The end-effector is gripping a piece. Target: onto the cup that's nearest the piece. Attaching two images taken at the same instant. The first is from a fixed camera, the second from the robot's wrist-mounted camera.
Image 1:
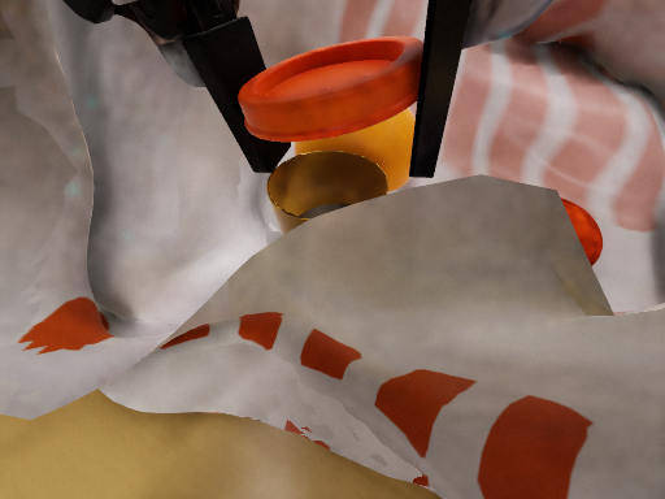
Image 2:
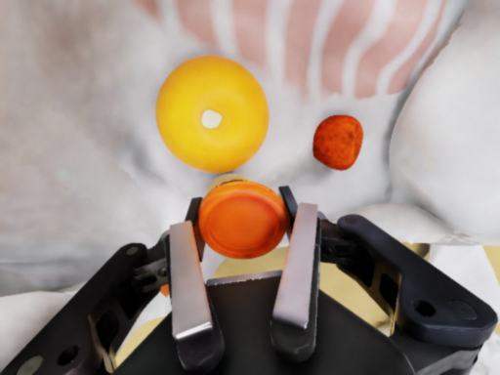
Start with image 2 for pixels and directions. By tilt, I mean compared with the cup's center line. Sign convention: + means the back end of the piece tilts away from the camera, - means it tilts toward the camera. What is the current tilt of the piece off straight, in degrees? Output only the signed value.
+2

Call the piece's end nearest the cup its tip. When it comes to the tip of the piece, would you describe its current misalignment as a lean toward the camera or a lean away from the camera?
Toward

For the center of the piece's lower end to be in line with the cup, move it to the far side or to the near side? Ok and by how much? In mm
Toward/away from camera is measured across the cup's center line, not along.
far side, 4.5 mm

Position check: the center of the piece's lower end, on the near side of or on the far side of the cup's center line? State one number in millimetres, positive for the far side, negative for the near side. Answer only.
-4.5

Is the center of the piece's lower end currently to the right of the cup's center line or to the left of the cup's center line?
right

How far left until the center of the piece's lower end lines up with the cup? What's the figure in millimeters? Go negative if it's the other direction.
1.5

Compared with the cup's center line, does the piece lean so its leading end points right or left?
right

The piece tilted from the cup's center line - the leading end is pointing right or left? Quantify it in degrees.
right, 10 deg
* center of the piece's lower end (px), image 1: [330, 98]
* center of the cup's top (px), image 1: [327, 179]
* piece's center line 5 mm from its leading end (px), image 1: [326, 77]
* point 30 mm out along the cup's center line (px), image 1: [321, 77]
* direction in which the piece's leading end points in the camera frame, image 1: [0.21, 0.60, 0.77]
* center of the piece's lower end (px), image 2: [243, 219]
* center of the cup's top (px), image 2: [237, 208]
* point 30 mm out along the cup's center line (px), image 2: [244, 231]
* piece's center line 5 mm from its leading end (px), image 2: [243, 223]
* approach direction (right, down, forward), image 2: [-0.19, -0.35, 0.92]
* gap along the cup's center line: 24.2 mm
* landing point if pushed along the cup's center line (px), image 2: [237, 202]
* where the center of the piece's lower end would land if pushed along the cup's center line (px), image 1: [333, 172]
